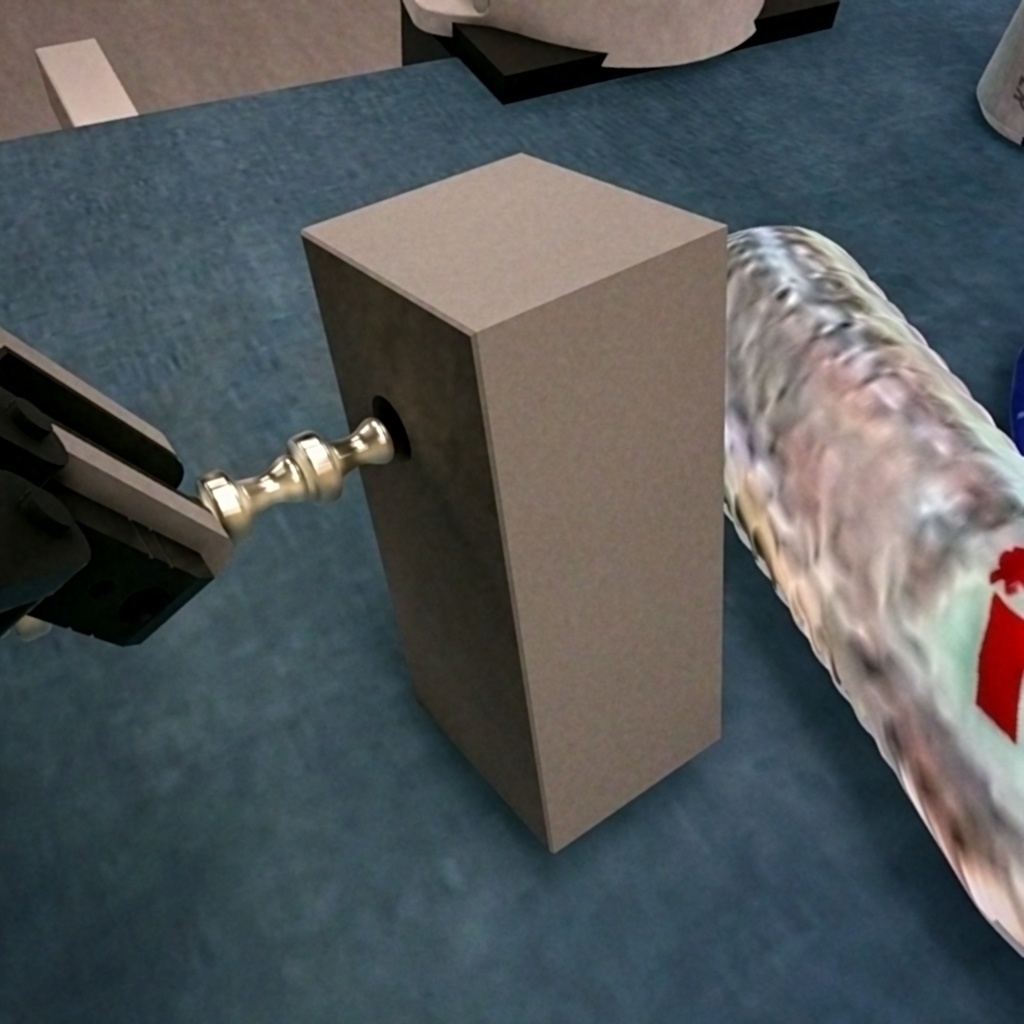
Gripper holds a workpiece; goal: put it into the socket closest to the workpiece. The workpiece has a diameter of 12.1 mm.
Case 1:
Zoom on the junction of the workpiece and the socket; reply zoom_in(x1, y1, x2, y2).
zoom_in(170, 270, 530, 630)
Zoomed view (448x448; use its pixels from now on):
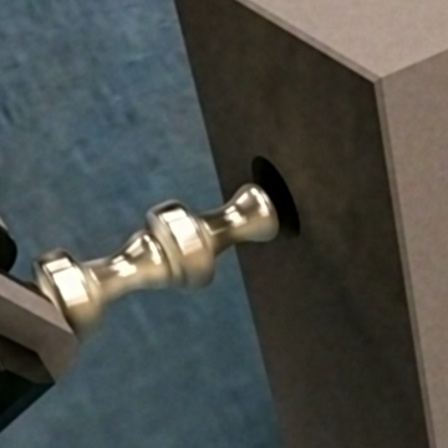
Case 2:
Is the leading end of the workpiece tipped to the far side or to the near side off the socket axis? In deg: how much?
0°
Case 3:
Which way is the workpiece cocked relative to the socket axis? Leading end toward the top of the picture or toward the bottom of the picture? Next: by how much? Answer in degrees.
1° down
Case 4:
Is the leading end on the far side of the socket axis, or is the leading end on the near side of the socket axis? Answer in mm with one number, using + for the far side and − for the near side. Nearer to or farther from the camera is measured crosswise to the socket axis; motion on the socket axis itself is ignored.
-5.1
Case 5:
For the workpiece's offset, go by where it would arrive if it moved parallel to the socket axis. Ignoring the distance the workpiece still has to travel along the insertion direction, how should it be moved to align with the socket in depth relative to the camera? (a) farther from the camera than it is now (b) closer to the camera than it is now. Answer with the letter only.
a
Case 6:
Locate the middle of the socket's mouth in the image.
(275, 198)
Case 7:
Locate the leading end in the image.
(269, 207)
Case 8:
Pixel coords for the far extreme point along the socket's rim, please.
(261, 205)
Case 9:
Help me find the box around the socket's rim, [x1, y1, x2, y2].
[251, 155, 299, 241]
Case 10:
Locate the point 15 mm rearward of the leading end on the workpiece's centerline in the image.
(169, 251)
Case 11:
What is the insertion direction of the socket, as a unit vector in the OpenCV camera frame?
[0.81, -0.42, 0.40]
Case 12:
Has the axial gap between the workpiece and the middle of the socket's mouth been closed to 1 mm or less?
No
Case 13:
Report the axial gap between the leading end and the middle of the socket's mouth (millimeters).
3.0
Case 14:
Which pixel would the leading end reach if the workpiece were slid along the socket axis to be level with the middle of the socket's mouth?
(289, 198)
